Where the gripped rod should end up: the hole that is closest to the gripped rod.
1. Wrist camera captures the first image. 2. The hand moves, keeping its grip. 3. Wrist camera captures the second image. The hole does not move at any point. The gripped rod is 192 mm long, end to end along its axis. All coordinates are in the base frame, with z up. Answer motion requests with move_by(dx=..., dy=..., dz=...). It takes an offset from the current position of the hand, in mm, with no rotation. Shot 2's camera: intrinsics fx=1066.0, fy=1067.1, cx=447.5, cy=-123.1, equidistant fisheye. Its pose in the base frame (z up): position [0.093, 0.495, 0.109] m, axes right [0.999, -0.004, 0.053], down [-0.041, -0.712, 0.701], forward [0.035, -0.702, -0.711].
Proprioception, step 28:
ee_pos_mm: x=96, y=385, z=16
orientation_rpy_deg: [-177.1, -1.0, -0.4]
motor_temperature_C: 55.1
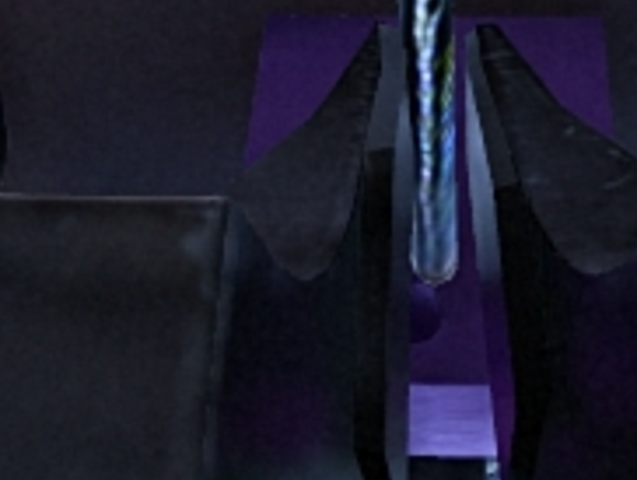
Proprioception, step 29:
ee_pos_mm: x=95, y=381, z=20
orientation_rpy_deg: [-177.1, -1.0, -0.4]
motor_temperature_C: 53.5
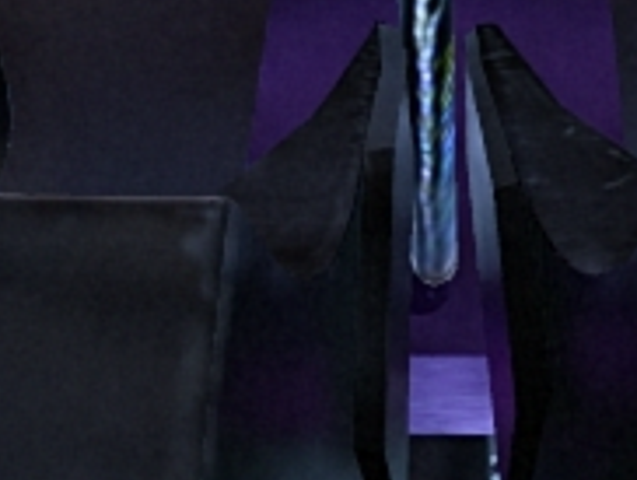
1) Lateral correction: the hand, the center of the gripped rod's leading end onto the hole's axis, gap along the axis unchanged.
move_by(dx=-3, dy=0, dz=2)

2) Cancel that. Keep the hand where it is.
move_by(dx=0, dy=0, dz=0)

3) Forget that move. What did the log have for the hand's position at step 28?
x=96, y=385, z=16
